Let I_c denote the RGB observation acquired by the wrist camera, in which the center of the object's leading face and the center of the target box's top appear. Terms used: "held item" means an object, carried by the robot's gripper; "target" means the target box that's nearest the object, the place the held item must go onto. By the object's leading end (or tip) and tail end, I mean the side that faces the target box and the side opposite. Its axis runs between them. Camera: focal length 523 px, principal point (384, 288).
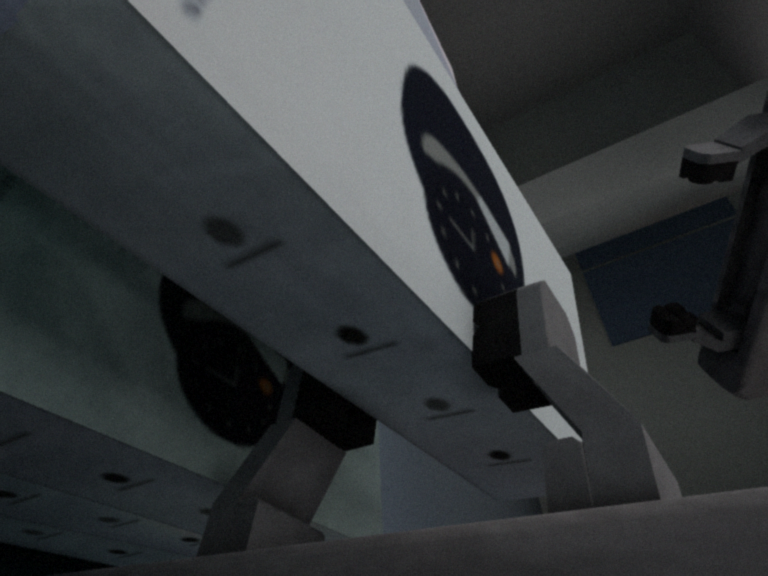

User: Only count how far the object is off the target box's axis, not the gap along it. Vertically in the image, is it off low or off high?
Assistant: High
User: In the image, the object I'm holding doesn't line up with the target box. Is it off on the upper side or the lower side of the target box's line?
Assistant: upper
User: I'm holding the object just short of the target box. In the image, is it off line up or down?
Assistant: up
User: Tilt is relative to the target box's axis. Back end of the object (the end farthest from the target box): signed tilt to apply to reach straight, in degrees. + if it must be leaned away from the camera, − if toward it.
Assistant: 10°
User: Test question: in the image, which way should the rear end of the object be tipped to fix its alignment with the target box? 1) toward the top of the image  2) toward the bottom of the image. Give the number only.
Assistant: 1
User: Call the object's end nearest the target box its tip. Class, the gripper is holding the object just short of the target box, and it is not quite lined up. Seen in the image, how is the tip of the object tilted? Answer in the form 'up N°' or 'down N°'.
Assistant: up 2°
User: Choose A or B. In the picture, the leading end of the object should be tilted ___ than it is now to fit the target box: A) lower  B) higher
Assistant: A
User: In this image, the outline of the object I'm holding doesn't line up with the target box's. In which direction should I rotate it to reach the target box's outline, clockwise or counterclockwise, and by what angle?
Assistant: Counterclockwise, 2°.
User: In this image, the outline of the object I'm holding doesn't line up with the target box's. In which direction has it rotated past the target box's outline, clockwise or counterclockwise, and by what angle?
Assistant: Clockwise, 2°.
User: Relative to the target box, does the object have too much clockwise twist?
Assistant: Yes.
